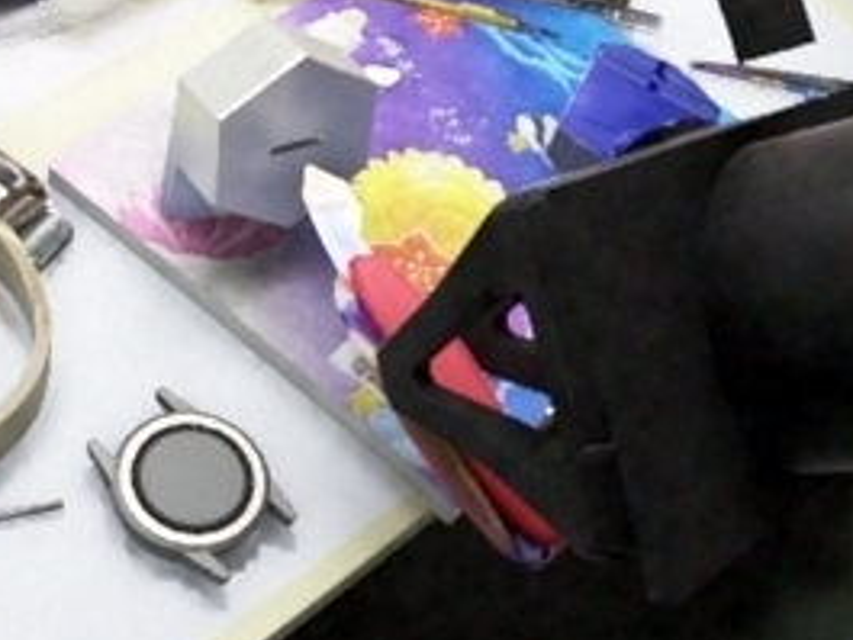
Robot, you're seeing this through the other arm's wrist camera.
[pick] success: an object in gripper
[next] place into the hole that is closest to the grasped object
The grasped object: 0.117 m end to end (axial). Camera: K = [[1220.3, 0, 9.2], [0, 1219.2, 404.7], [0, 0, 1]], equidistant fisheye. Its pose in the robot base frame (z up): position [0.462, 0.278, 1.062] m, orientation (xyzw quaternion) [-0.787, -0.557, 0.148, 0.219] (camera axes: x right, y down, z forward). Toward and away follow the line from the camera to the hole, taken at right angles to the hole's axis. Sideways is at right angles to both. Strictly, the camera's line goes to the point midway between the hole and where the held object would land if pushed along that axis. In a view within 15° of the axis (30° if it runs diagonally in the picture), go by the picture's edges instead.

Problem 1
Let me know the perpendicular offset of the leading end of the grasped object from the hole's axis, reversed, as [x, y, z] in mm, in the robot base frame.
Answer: [-1.2, -1.6, 4.9]
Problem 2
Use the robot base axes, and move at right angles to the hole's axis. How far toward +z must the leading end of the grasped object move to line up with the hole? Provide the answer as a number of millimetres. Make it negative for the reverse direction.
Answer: 4.9
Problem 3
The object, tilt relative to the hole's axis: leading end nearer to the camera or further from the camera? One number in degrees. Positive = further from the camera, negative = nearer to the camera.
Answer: -15
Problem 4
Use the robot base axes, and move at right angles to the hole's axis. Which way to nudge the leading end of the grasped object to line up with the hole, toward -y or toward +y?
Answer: -y
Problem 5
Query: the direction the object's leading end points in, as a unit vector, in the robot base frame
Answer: [-1.00, -0.06, 0.05]
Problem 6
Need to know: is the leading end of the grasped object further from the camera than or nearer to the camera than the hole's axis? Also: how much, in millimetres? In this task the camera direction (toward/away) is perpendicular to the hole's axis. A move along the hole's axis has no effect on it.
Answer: 4.9 mm further
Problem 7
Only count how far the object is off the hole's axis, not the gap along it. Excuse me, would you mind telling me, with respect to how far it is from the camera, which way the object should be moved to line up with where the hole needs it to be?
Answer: Nearer the camera
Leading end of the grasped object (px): (307, 166)
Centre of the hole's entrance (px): (297, 145)
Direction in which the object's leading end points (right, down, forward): [-0.39, -0.82, 0.43]
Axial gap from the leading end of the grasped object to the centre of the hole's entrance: 3.1 mm
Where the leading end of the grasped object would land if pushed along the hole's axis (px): (301, 159)
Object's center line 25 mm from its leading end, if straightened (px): (357, 221)
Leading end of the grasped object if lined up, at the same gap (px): (303, 151)
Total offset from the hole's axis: 5.3 mm
